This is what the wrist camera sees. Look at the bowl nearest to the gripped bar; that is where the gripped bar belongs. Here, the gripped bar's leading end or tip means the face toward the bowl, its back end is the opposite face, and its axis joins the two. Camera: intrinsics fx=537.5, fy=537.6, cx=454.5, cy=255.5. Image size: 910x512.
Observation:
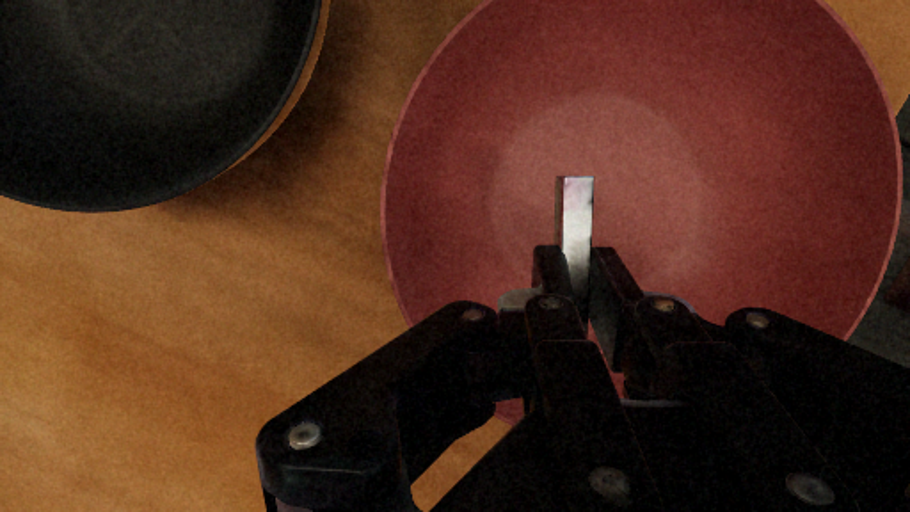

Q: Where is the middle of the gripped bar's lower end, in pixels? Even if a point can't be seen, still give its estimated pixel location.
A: [566, 264]

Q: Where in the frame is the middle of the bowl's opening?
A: [635, 219]

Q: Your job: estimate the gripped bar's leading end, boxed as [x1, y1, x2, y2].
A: [550, 175, 584, 350]

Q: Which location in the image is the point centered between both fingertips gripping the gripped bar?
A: [571, 275]

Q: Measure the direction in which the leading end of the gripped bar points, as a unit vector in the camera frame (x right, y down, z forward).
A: [0.00, -0.14, 0.99]

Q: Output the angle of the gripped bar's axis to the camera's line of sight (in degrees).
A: 15 degrees

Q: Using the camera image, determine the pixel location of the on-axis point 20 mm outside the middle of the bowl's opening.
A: [655, 229]

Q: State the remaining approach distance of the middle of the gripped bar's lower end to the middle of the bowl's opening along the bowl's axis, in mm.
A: 6.9 mm

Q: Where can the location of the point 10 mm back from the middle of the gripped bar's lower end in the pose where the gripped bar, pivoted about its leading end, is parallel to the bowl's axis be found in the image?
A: [572, 272]

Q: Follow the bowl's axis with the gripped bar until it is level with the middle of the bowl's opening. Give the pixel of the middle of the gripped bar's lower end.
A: [563, 260]

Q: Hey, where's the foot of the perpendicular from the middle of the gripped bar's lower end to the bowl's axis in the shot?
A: [641, 222]

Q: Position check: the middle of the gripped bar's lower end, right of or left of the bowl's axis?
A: Left

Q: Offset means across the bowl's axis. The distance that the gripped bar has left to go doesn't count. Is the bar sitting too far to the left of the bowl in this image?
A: Yes

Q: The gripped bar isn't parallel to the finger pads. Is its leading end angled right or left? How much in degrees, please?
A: Left, 2 degrees

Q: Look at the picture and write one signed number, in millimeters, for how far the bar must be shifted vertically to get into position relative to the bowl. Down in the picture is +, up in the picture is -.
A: -13.9 mm

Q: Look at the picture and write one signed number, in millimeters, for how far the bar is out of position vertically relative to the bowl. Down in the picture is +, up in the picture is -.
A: +13.9 mm

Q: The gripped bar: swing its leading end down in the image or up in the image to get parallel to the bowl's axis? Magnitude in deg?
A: Up, 3 degrees

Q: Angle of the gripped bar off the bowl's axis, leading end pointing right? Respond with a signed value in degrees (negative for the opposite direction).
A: -2

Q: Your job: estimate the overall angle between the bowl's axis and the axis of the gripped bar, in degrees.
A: 4 degrees

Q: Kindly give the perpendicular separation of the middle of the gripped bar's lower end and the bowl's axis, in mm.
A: 26.9 mm
